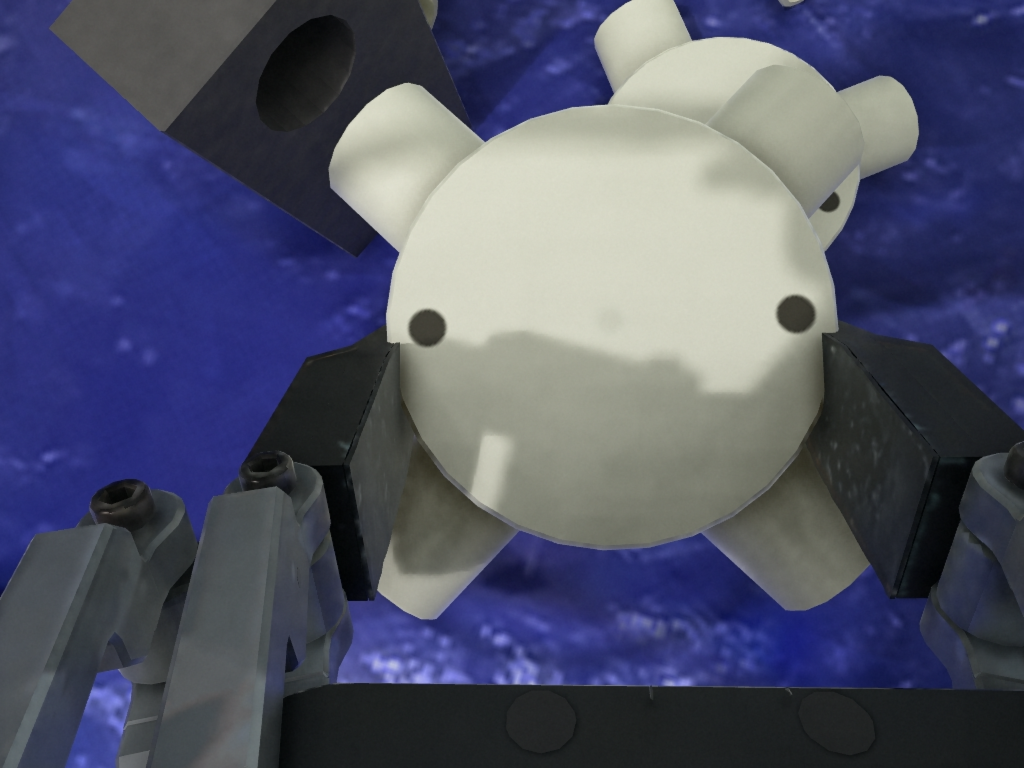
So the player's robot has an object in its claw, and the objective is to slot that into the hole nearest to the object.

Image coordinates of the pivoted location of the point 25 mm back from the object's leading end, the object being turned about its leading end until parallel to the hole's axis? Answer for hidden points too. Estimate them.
(476, 227)
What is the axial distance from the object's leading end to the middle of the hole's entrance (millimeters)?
22.9
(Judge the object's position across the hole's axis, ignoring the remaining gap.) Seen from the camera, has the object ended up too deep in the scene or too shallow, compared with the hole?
Too shallow
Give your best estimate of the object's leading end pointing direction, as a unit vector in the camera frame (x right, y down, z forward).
[-0.73, -0.68, 0.08]
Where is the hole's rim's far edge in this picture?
(335, 100)
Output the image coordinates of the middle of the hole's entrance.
(308, 76)
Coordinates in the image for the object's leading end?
(377, 139)
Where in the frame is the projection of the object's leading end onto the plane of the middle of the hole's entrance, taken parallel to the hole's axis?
(289, 61)
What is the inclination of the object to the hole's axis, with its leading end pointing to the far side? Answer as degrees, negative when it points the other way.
-2
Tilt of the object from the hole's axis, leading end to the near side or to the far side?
Near side
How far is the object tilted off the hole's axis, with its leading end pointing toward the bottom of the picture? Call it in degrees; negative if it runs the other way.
-1
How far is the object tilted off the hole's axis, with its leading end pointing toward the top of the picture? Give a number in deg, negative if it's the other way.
1
